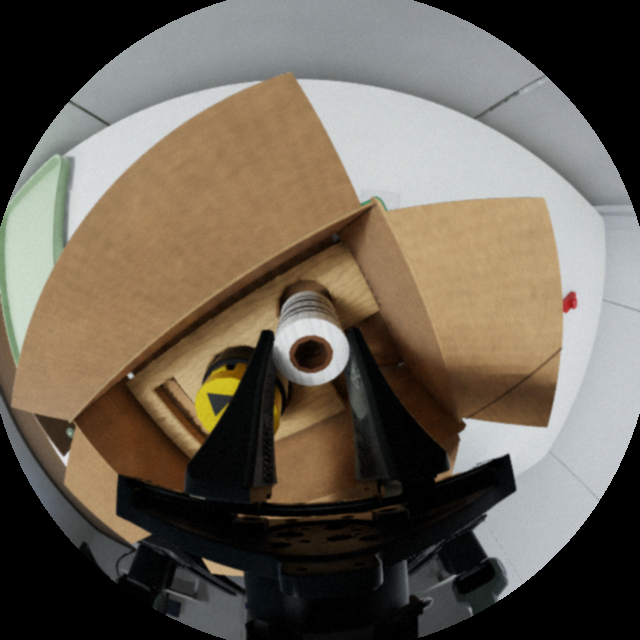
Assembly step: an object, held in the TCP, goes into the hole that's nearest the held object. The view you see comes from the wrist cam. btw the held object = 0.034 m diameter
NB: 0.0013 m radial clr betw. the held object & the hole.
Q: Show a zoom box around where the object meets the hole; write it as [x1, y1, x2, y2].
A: [240, 260, 360, 380]
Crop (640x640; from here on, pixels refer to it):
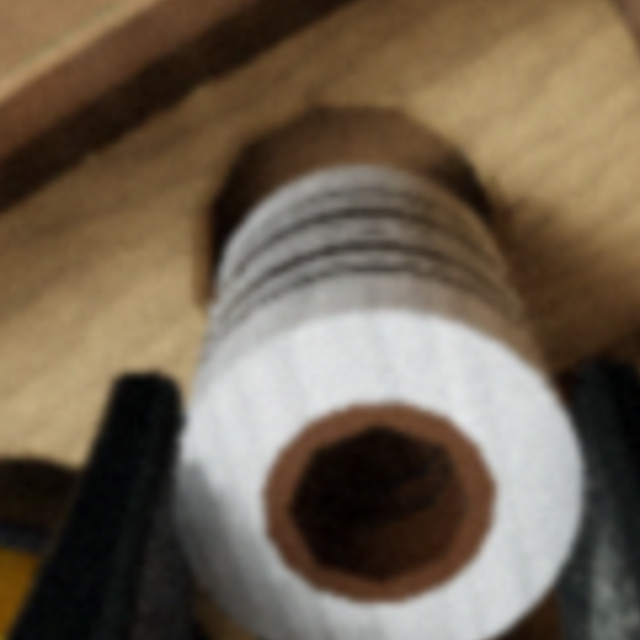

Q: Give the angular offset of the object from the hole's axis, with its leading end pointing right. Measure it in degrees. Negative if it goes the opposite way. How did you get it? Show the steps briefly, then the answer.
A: Leading end at (362, 307)
30 mm back along its center line: (372, 421)
If it were straight, that would be at (373, 385)
The difference has a component of 1.5 px left
At about 10.78 px/mm, that's 1.5 / 10.78 = 0.1 mm
Its back end leans asin(0.1 / 30) = 0° that way
Answer: 0

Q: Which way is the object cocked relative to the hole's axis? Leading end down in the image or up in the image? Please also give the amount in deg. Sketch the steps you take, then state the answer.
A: Leading end at (362, 307)
30 mm back along its center line: (372, 421)
If it were straight, that would be at (373, 385)
The difference has a component of 36.7 px down in the image
At about 10.24 px/mm, that's 36.7 / 10.24 = 3.6 mm
Its back end leans asin(3.6 / 30) = 7° that way, so its leading end points up in the image
Answer: 7° up

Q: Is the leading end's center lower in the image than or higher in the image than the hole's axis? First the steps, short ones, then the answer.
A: Leading end at (362, 307), hole at (352, 256)
Gap along the axis ≈ 8.9 mm
Pushed straight in, it lands at (360, 290)
Its miss has a component of 34.7 px down in the image
Scale that way ≈ 7.98 px/mm
Offset = 34.7 / 7.98 = 4.3 mm
Answer: Lower

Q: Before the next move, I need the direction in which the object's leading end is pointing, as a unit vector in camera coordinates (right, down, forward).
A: [-0.08, -0.36, 0.93]

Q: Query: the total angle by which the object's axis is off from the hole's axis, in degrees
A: 7
